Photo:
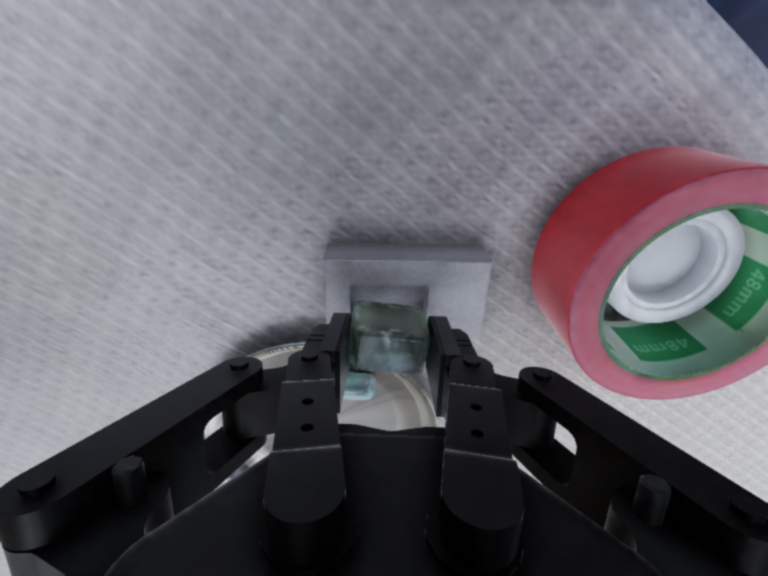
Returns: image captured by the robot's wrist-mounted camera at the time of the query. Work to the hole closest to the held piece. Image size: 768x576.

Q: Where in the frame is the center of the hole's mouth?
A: x=387, y=307
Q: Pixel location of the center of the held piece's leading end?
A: x=387, y=319
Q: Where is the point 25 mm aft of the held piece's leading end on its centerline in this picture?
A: x=388, y=355
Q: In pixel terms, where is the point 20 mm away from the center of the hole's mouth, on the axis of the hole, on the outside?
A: x=388, y=332
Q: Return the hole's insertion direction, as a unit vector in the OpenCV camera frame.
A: [-0.01, -0.47, 0.88]
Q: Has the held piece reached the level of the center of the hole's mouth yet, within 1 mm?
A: no
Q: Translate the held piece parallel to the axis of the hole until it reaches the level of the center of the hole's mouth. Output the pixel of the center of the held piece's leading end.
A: x=387, y=307
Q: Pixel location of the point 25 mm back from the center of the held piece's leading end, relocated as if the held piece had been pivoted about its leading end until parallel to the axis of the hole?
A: x=388, y=355
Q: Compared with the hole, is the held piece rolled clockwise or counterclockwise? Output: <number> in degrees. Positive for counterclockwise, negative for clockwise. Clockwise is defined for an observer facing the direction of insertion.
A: -7
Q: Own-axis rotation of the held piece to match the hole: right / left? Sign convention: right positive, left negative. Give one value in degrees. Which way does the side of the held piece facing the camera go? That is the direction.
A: -7
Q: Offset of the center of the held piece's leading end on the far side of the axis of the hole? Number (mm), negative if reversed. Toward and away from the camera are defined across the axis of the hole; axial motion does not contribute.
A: -0.1
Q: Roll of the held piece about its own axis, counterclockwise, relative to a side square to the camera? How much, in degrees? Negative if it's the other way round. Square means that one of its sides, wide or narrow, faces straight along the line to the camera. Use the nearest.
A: -9
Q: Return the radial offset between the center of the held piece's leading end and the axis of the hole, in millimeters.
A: 0.4 mm
